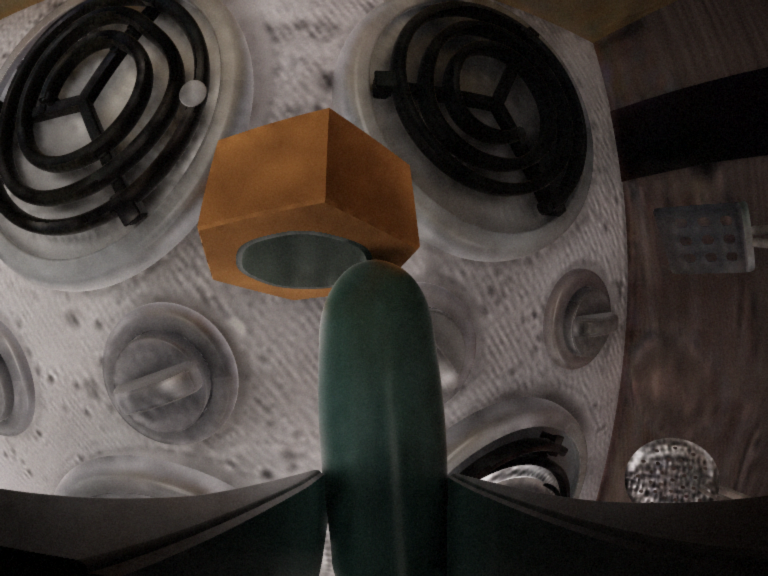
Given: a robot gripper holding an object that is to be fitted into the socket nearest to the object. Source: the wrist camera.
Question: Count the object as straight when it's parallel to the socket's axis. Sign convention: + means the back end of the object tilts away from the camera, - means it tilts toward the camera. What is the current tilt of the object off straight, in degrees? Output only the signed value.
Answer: -4
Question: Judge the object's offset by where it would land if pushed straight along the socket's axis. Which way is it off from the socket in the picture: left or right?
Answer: Right
